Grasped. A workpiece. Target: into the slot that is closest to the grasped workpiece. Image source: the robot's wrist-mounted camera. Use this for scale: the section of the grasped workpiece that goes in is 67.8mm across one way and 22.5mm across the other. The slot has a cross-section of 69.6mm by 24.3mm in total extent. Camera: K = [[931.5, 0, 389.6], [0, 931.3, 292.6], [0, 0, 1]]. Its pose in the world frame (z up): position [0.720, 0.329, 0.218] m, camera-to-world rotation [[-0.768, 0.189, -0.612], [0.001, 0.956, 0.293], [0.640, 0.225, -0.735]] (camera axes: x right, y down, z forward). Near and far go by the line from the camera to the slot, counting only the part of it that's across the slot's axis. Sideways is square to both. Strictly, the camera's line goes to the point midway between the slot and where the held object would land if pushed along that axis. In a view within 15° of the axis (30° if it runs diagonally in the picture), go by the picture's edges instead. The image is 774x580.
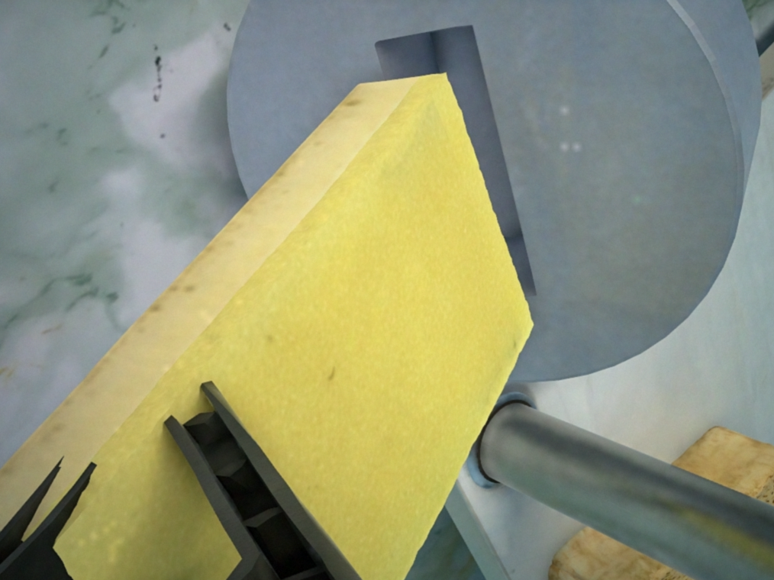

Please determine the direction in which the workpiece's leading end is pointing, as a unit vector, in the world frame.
[-0.84, -0.45, -0.30]
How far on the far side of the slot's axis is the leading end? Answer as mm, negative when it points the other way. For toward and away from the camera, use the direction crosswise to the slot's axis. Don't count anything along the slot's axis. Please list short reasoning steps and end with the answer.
Leading end at [453, 209], slot at [459, 174]
Gap along the axis ≈ 16.4 mm
Pushed straight in, it lands at [477, 174]
Its miss has a component of 9.9 px nearer to the camera
Scale that way ≈ 3.57 px/mm
Offset = 9.9 / 3.57 = 2.8 mm
Answer: -2.8
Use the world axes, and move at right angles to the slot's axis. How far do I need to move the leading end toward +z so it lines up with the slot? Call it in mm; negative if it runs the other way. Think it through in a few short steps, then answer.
Move to the right ≈ -3.4 mm, along [-0.53, 0.55, 0.65]
Move further from the camera ≈ 2.8 mm, along [0.02, 0.77, -0.63]
z: -3.4 × 0.65 + 2.8 × -0.63 = -4.0 mm
Answer: -4.0
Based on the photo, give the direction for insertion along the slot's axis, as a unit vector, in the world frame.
[-0.85, -0.32, -0.42]
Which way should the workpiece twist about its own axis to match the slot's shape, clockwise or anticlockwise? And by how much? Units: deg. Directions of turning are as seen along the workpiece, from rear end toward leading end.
clockwise, 1°
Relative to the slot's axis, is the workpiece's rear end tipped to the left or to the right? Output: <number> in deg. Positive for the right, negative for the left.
0
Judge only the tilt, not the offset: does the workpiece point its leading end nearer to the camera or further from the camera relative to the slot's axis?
nearer
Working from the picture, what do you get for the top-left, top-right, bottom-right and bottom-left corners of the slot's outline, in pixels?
[373, 40], [473, 24], [537, 296], [448, 297]
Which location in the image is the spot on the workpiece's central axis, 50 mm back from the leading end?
[343, 369]
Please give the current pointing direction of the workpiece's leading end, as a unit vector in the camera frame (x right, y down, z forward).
[0.45, -0.65, 0.60]
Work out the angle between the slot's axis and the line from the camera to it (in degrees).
34°
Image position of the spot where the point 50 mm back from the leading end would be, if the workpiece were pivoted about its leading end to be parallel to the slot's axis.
[360, 345]
